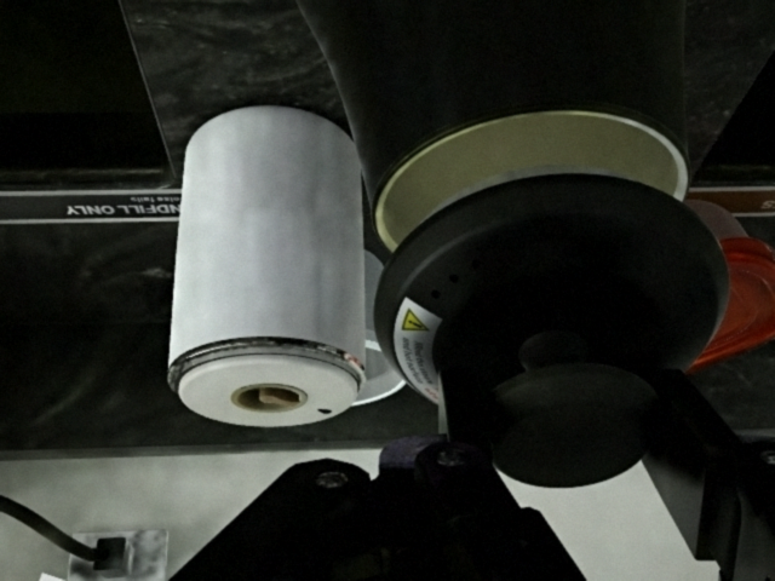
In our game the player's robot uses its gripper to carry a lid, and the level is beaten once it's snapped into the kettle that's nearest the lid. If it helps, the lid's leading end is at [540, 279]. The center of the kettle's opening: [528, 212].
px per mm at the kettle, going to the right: 3.9
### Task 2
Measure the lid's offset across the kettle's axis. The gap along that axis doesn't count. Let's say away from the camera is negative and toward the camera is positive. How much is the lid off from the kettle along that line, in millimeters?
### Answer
+5.6 mm
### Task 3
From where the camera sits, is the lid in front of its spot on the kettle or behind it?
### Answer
in front
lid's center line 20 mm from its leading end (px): [551, 343]
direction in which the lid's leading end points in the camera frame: [0.01, -0.72, 0.70]
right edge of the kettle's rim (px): [680, 187]
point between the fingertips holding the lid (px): [558, 407]
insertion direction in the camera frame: [-0.04, -0.88, 0.47]
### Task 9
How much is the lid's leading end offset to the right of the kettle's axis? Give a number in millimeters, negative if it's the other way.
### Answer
0.6
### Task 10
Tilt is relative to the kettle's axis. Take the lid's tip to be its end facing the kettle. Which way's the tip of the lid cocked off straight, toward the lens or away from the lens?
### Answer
Away
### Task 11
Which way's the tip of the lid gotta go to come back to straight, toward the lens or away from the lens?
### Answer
Toward
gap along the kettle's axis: 22.8 mm
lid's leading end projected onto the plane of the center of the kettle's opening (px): [528, 200]
